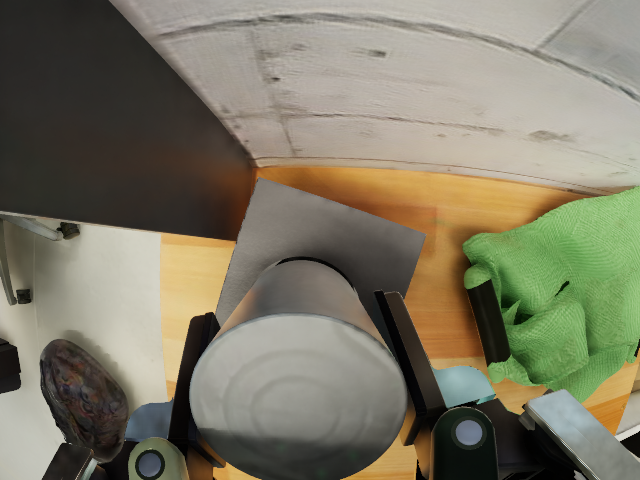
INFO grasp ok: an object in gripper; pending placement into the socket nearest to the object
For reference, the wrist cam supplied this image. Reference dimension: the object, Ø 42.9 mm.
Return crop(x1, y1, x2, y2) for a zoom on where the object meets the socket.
crop(180, 170, 450, 440)
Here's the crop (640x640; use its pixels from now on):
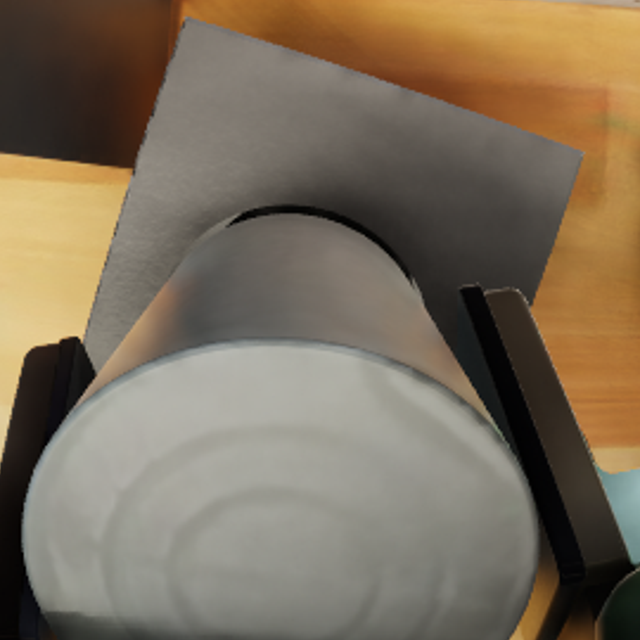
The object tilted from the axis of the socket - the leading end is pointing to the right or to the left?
left
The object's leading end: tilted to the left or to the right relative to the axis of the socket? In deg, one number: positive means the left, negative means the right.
+5.5
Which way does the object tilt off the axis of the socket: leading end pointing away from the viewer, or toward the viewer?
toward
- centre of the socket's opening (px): (289, 343)
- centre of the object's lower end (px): (288, 348)
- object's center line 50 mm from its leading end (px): (281, 515)
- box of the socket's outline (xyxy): [154, 205, 429, 469]
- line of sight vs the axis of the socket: 15.3°
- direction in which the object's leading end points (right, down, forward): [-0.04, -0.08, 1.00]
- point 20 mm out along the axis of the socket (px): (276, 379)
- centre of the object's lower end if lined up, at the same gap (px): (287, 349)
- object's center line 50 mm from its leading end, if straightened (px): (239, 482)
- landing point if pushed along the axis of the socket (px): (290, 342)
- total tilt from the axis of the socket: 5.9°
